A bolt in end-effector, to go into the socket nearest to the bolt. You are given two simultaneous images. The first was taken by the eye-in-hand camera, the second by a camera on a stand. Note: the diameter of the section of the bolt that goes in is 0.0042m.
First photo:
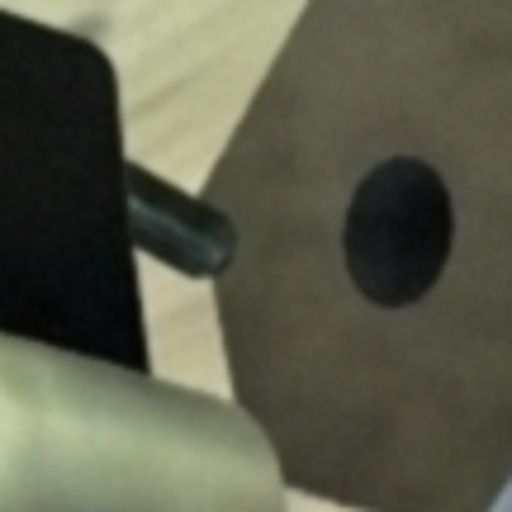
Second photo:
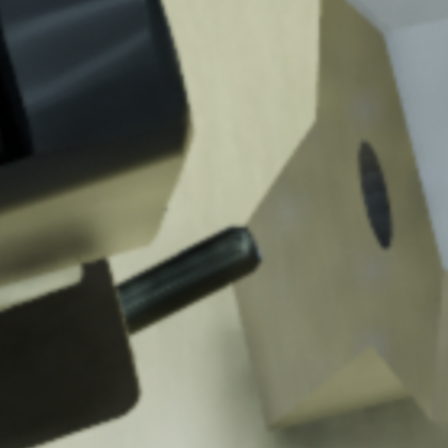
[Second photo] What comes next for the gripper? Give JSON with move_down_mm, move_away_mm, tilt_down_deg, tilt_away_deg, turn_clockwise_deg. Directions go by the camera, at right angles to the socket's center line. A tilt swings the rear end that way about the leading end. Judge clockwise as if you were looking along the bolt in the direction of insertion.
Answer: {"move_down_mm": -1.7, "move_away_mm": 3.2, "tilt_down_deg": -14, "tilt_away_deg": -16, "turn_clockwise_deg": 0}
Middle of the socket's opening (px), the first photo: (396, 231)
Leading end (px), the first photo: (221, 253)
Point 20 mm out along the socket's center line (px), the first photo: (137, 187)
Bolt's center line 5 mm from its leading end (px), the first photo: (153, 215)
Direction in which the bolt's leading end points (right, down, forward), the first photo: [0.83, 0.46, 0.32]
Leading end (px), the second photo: (254, 243)
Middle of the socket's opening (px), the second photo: (375, 195)
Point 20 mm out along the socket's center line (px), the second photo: (141, 247)
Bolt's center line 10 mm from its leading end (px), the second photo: (143, 300)
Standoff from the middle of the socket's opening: 11.4 mm
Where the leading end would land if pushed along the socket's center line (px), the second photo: (387, 212)
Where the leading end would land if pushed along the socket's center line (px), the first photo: (364, 275)
